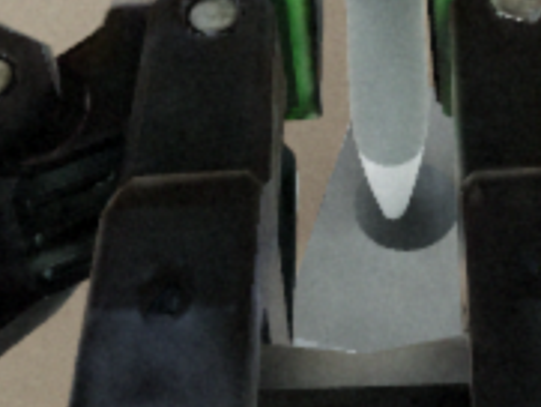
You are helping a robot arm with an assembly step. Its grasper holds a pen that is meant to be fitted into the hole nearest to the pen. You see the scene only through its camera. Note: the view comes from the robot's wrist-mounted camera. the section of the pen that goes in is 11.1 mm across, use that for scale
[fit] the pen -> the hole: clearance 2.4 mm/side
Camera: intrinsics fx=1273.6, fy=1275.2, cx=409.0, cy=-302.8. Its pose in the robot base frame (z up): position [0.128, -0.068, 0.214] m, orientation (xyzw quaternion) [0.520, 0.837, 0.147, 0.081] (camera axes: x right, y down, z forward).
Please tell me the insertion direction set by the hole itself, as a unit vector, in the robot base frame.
[0.87, 0.44, -0.21]
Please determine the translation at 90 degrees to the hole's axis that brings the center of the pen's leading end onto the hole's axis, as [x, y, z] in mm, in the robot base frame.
[-1.2, 1.6, -1.7]
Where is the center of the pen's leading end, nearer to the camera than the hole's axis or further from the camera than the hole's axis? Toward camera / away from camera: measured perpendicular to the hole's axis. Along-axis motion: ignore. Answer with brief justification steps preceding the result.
Leading end at (393, 210), hole at (406, 204)
Gap along the axis ≈ 1.0 mm
Pushed straight in, it lands at (393, 214)
Its miss has a component of 10.0 px nearer to the camera
Scale that way ≈ 5.73 px/mm
Offset = 10.0 / 5.73 = 1.7 mm
So: Nearer
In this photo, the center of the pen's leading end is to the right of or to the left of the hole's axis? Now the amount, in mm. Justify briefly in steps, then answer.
Leading end at (393, 210), hole at (406, 204)
Gap along the axis ≈ 1.0 mm
Pushed straight in, it lands at (393, 214)
Its miss has a component of 12.7 px to the left
Scale that way ≈ 6.62 px/mm
Offset = 12.7 / 6.62 = 1.9 mm
So: Left, 1.9 mm
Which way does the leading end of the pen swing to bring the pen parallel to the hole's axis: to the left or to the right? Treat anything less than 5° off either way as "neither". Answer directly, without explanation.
neither
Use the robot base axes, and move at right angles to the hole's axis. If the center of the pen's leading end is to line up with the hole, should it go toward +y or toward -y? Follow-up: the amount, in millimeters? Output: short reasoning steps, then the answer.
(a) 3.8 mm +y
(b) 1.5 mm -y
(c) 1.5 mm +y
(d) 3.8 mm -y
Move to the right ≈ 1.9 mm, along [-0.45, 0.89, 0.00]
Move further from the camera ≈ 1.7 mm, along [-0.19, -0.09, -0.98]
y: 1.9 × 0.89 + 1.7 × -0.09 = 1.5 mm
So: c
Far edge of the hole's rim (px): (405, 160)
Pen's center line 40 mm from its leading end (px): (385, 17)
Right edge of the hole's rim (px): (458, 203)
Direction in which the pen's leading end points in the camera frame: [0.02, 0.85, 0.52]
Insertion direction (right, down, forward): [0.00, 0.85, 0.52]
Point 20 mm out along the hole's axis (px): (405, 114)
